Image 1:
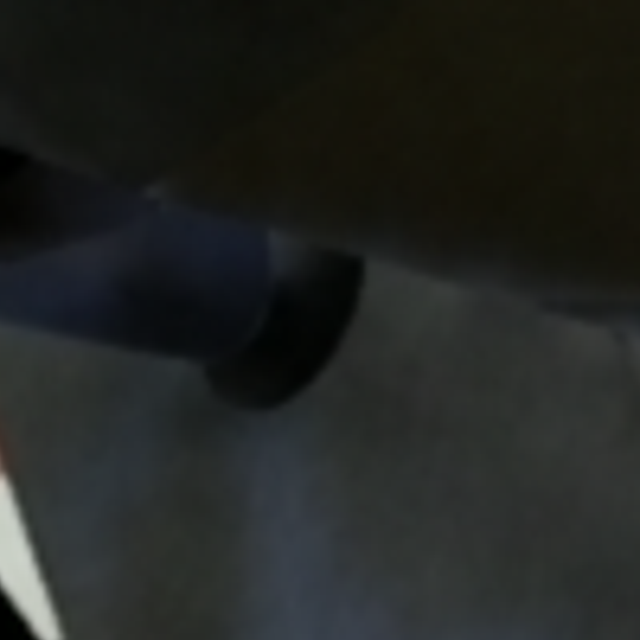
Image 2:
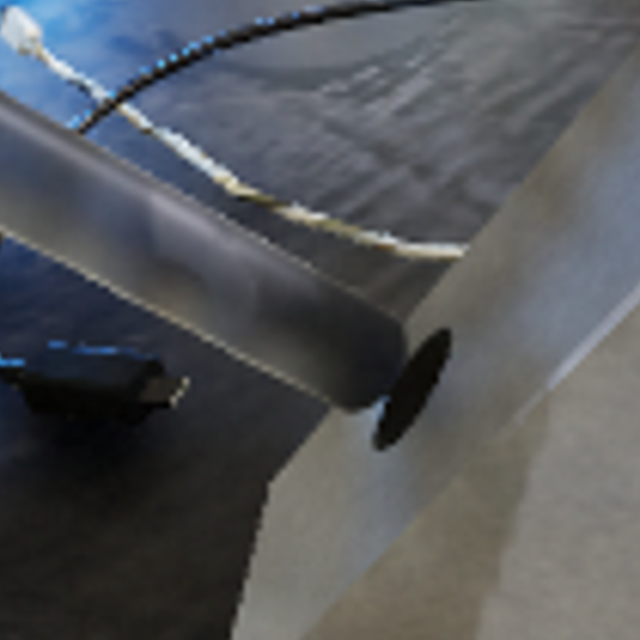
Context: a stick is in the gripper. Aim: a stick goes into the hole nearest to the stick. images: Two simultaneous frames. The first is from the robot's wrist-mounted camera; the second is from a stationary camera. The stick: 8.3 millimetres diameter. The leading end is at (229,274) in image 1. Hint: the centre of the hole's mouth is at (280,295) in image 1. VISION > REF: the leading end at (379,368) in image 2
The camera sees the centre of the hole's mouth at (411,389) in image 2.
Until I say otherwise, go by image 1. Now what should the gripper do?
Tilt the stick's rear end 13° toward the top of the picture, pivoting on its leading end. Then guide it straight in.
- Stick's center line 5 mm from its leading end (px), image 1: (138,255)
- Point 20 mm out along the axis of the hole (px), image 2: (187,257)
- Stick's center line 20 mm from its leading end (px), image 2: (159,247)
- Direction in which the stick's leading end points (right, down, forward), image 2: [0.80, 0.35, 0.49]
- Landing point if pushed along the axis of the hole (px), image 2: (413,388)
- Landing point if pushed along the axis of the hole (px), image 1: (281,300)
